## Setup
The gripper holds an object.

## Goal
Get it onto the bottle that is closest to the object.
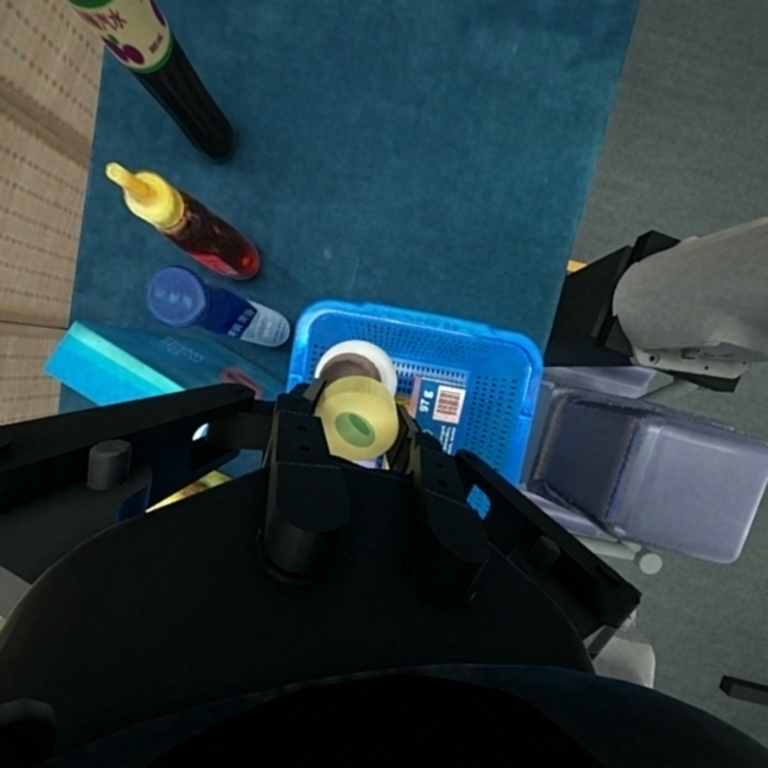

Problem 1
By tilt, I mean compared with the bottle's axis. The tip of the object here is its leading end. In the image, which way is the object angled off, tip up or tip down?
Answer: Tip up
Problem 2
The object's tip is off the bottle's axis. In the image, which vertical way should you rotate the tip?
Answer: Down
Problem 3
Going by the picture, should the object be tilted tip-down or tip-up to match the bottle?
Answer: tip-down
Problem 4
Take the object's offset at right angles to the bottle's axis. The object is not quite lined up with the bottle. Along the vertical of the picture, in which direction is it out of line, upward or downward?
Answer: Downward
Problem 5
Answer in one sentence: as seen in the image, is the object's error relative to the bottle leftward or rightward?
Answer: Its error is rightward.
